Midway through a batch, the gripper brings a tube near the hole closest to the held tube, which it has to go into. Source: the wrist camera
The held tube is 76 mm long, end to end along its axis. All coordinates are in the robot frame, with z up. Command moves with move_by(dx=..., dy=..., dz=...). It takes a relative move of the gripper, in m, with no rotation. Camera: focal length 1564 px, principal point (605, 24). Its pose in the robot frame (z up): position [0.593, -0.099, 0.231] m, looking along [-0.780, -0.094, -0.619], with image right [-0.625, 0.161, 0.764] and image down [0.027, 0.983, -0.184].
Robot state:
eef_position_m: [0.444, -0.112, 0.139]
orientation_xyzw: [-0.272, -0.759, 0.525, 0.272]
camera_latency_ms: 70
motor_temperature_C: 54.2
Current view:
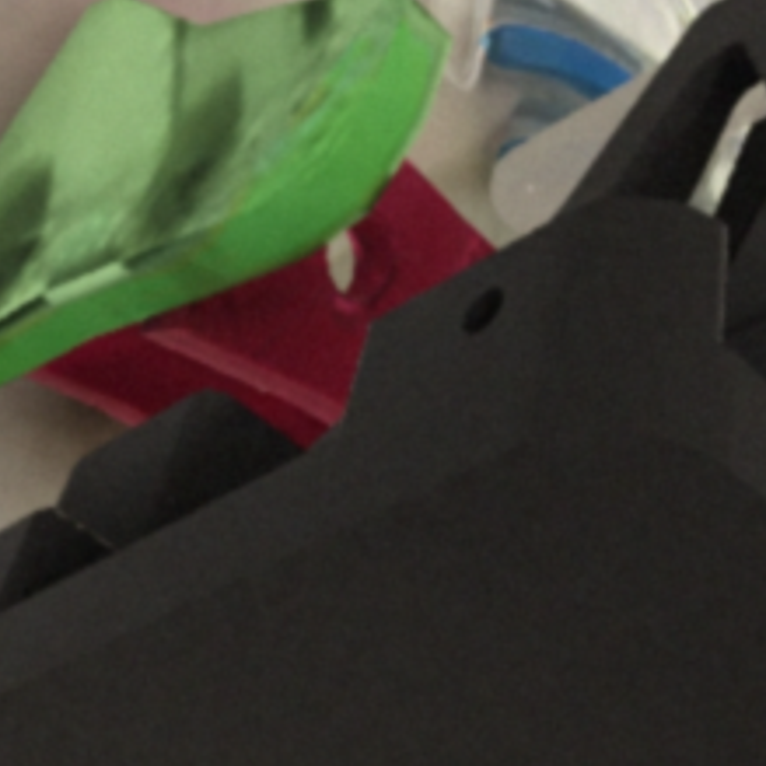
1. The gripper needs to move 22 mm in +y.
move_by(dx=0.000, dy=0.022, dz=0.000)
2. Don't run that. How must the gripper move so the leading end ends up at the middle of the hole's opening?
move_by(dx=-0.009, dy=0.004, dz=-0.037)
